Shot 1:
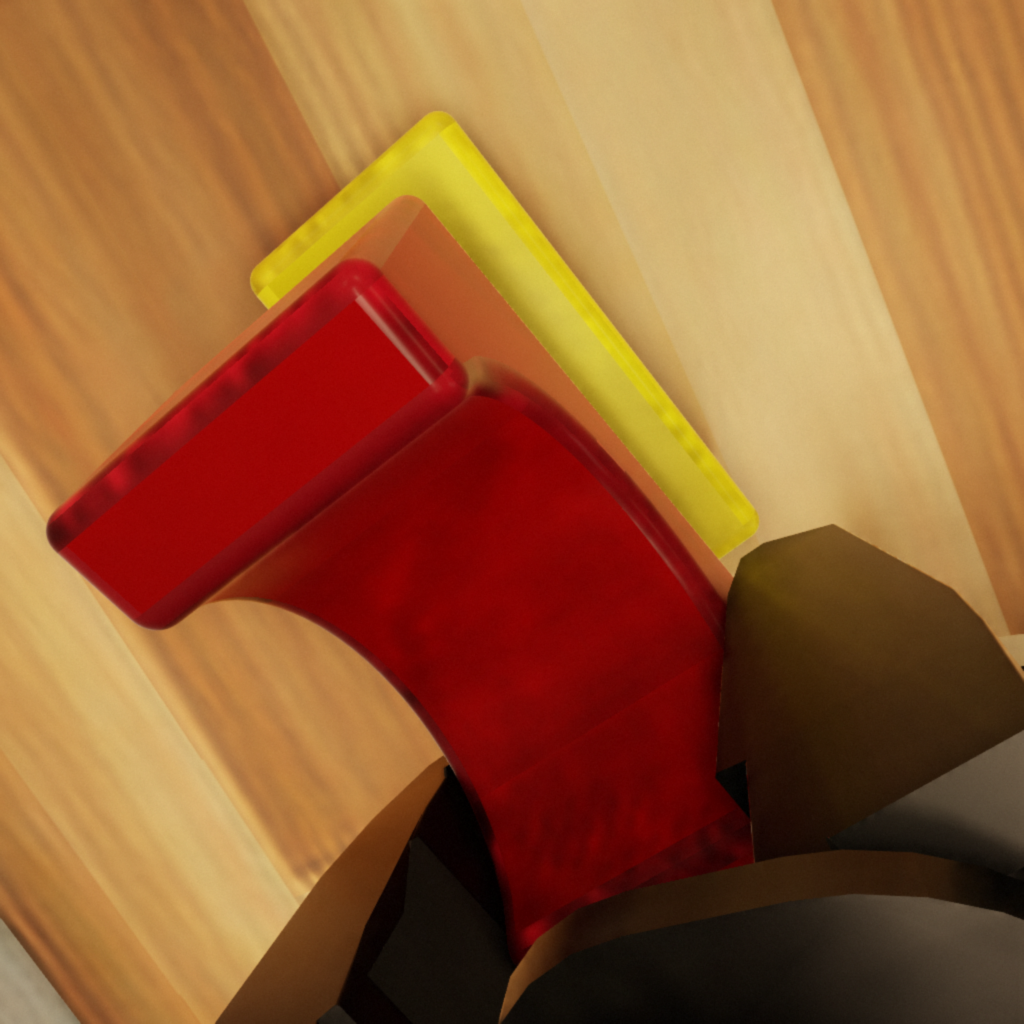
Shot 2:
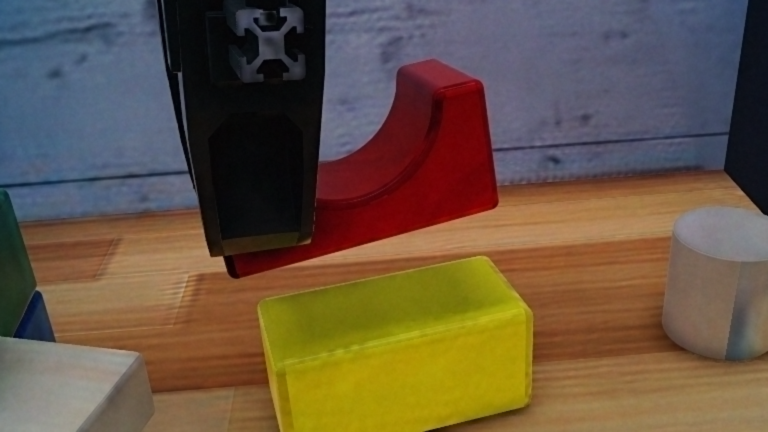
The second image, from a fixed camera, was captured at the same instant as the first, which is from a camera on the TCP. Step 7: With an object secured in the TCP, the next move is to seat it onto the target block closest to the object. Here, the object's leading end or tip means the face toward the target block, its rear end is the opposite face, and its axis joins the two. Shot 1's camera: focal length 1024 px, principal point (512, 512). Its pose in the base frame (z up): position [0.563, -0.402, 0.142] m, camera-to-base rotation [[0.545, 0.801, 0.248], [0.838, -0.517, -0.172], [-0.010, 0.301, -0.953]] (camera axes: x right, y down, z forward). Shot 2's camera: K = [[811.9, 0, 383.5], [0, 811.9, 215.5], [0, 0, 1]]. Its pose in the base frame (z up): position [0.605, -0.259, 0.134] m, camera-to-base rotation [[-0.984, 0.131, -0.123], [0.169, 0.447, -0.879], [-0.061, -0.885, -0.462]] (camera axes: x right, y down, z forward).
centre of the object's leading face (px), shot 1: (503, 533)
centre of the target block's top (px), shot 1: (512, 409)
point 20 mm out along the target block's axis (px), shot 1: (510, 453)
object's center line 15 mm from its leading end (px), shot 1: (495, 614)
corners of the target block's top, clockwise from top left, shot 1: (239, 279), (438, 103), (767, 530), (575, 668)
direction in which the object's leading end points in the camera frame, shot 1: [0.04, -0.42, 0.90]
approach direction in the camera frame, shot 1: [0.01, -0.30, 0.95]
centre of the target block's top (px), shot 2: (391, 303)
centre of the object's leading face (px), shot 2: (354, 221)
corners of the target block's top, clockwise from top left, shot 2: (255, 297), (487, 251), (535, 310), (273, 367)
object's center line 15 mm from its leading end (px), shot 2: (342, 159)
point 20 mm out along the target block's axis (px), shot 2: (386, 228)
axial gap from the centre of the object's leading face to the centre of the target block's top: 20.1 mm
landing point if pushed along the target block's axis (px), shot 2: (361, 296)
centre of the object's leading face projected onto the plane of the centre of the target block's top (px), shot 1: (506, 477)
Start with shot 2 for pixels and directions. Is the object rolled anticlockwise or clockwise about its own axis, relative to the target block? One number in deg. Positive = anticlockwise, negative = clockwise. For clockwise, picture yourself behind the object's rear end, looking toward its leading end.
0.4
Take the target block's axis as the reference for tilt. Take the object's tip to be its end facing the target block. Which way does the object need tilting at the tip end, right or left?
Left
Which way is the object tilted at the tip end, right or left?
Right
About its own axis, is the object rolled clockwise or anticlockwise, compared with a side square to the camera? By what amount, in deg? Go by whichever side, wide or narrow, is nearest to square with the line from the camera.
9.0 degrees anticlockwise
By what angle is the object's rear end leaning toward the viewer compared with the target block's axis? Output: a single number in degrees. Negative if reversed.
-4.8
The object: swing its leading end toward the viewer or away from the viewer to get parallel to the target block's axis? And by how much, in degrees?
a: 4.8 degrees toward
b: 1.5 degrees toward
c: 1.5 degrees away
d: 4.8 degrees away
d
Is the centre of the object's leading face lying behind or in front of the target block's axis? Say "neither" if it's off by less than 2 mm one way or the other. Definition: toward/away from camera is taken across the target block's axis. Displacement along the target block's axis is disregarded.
behind
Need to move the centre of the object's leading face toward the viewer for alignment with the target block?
yes
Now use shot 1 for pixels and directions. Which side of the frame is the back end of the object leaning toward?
Left
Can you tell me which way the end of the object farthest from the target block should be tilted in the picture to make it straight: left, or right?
Right
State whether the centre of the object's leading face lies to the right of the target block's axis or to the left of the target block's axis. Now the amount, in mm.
0.7 mm left
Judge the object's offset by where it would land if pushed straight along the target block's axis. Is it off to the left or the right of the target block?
left
